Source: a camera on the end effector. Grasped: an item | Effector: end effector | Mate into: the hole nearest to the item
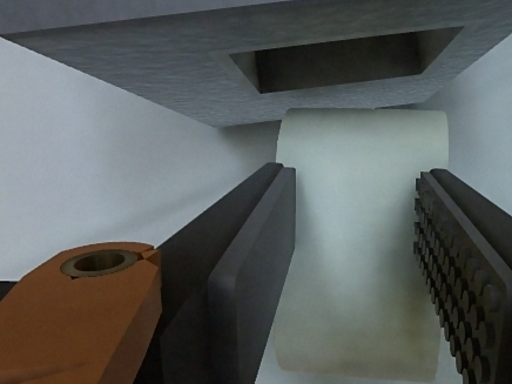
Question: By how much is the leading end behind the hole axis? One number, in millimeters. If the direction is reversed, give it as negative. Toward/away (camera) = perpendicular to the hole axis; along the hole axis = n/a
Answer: 25

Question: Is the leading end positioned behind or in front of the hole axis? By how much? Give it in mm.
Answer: Behind, 25 mm

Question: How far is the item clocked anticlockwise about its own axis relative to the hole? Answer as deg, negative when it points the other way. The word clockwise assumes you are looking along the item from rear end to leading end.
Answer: 8

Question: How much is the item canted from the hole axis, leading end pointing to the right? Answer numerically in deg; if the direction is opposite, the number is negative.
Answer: 9

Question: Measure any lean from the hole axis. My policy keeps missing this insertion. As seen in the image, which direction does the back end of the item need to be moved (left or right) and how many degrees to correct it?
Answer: Right, 9 degrees

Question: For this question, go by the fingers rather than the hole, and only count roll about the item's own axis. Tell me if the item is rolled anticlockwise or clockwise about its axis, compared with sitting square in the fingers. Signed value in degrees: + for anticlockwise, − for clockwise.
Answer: 6

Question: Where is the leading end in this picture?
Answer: [366, 109]

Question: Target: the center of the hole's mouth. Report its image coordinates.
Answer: [343, 66]

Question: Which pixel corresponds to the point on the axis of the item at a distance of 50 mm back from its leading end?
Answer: [361, 284]

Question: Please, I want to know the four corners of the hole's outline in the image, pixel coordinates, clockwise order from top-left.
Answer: [226, 53], [466, 24], [421, 74], [260, 94]

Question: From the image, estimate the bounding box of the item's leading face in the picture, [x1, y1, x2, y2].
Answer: [288, 104, 445, 113]

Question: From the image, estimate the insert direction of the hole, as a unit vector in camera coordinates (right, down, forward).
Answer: [-0.13, -0.99, -0.08]

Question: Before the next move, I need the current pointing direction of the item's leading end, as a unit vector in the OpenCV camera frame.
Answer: [0.03, -1.00, -0.09]

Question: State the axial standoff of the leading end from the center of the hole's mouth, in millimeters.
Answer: 7 mm

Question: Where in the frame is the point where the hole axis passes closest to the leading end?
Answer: [347, 97]

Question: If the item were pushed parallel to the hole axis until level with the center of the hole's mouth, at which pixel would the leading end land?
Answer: [363, 84]

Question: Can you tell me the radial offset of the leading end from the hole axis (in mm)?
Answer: 25 mm

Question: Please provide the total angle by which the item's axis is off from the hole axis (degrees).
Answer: 9°
